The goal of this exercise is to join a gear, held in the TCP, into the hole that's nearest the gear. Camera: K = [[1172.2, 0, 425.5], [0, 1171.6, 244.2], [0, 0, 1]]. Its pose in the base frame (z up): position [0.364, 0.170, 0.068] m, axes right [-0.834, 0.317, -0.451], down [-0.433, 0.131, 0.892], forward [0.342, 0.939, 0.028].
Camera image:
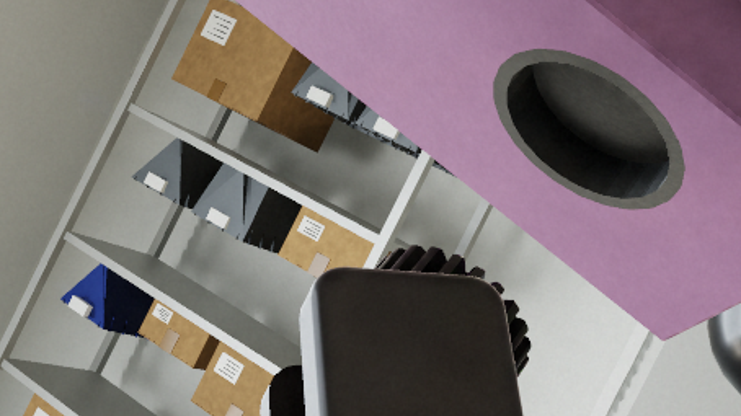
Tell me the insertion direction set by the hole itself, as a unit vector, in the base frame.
[0.00, 0.48, -0.88]
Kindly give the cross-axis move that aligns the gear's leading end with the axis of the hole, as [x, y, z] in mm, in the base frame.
[-0.2, 0.0, 0.0]
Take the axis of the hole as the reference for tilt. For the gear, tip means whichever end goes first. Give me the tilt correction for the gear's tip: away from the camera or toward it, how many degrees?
Toward the camera, 13°
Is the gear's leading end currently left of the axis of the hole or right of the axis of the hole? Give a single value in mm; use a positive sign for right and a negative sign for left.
0
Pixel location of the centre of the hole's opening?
(585, 133)
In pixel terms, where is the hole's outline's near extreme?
(618, 87)
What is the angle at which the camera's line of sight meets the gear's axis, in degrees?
54 degrees
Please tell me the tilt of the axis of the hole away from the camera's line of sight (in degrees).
56 degrees
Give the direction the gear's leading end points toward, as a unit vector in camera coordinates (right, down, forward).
[0.50, -0.61, 0.62]
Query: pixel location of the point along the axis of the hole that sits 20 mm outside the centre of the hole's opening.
(508, 239)
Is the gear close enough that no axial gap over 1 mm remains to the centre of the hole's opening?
no
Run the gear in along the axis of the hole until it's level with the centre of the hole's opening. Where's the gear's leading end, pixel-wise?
(584, 132)
